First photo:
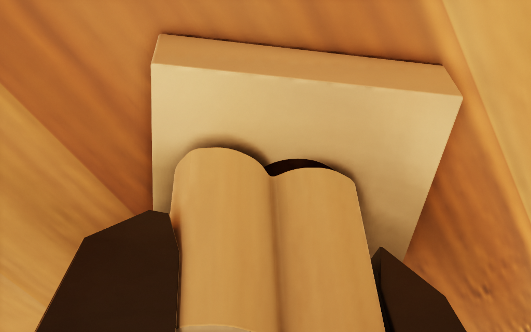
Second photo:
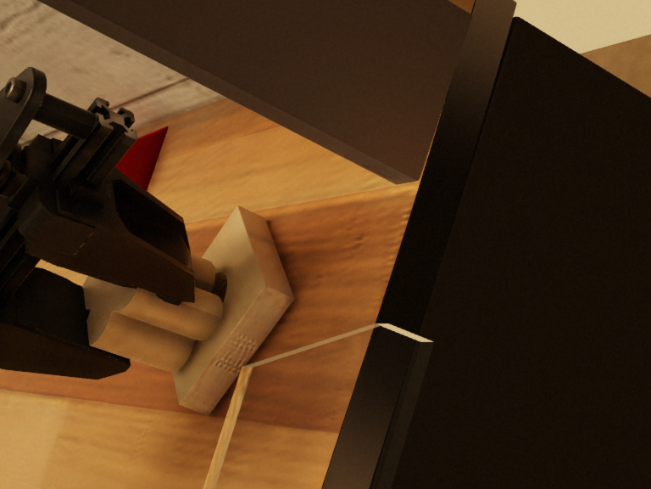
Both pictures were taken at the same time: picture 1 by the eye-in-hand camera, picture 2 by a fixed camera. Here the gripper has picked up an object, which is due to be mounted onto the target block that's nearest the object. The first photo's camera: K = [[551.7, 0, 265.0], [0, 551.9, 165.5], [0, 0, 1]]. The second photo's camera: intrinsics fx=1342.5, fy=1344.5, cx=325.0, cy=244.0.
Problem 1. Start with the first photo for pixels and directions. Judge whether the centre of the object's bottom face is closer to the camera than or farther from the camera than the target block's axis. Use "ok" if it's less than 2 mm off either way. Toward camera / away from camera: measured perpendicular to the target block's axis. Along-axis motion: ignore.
ok
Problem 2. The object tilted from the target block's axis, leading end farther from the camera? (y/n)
no
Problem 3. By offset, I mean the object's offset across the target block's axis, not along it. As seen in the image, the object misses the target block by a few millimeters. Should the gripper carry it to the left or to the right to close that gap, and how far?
To the right, 6 mm
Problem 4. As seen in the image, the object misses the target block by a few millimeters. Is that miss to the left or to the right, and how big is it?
To the left, 6 mm
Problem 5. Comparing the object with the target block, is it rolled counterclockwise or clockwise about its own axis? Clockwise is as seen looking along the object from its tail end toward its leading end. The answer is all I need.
clockwise
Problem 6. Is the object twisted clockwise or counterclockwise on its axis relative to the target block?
clockwise
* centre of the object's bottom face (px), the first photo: [253, 213]
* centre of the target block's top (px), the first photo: [291, 203]
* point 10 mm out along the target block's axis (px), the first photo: [297, 249]
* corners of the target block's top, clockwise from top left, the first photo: [149, 63], [471, 90], [389, 299], [152, 289]
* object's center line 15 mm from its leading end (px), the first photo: [256, 300]
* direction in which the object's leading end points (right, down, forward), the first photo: [-0.04, -0.71, 0.70]
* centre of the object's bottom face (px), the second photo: [191, 316]
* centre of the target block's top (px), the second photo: [209, 301]
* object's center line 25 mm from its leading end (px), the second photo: [112, 288]
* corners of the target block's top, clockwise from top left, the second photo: [237, 201], [265, 284], [178, 409], [160, 316]
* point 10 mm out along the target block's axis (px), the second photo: [177, 288]
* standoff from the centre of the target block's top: 2 mm
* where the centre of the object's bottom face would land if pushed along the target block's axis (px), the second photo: [198, 319]
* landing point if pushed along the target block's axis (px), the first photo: [253, 204]
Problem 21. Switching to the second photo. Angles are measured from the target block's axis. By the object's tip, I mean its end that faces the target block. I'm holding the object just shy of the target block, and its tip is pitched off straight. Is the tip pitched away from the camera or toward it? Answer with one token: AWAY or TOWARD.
AWAY
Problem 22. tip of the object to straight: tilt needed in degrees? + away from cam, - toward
-7°
